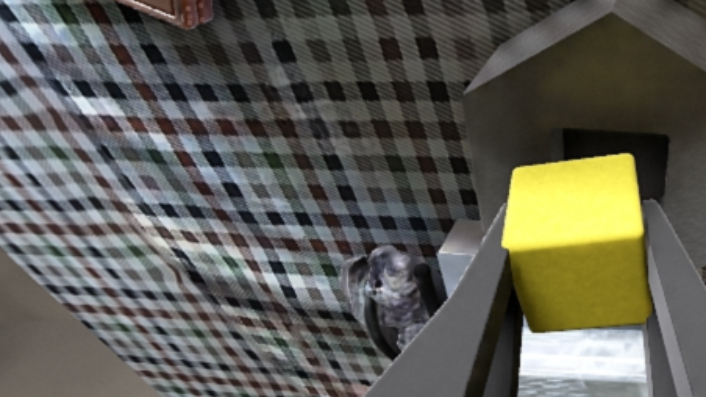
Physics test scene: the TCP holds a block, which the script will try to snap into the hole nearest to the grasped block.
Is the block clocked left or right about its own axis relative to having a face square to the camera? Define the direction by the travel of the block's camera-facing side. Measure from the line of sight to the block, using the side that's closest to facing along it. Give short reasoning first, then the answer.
Across its leading end, its midline runs from (525, 211) to (638, 198)
Square to the camera, that would run from (523, 204) to (638, 205)
So it's rolled about 9° left
Answer: Left
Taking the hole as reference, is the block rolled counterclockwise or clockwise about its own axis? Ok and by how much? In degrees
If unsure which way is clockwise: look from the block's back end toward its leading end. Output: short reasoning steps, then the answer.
Across its leading end, its midline runs from (525, 211) to (638, 198)
Matched to the hole, that would run from (523, 205) to (638, 204)
So it's rolled about 8° counterclockwise
Answer: 8 degrees counterclockwise
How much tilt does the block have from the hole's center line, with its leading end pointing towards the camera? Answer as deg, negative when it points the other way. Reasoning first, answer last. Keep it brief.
Leading end at (581, 205)
20 mm back along its center line: (580, 264)
If it were straight, that would be at (565, 260)
The difference has a component of 1.4 px away from the camera
At about 3.49 px/mm, that's 1.4 / 3.49 = 0.4 mm
Its back end leans asin(0.4 / 20) = 1° that way, so its leading end points towards the camera
Answer: 1
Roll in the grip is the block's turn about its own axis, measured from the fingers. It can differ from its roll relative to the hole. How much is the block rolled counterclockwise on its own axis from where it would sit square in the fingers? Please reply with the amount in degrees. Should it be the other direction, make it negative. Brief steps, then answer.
Across its leading end, its midline runs from (525, 211) to (638, 198)
Square in the fingers, that would run from (523, 205) to (638, 204)
So it's rolled about 8° counterclockwise
Answer: 8
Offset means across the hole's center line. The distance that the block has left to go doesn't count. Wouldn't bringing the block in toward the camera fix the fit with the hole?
No
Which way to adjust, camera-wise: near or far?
Far.
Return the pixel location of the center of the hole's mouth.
(608, 181)
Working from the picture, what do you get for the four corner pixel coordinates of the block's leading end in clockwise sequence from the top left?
(511, 165), (633, 149), (643, 240), (536, 252)
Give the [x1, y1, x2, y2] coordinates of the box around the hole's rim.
[549, 126, 670, 231]
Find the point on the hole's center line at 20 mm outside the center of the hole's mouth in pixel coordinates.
(597, 227)
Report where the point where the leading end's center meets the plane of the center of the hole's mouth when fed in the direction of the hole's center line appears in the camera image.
(592, 164)
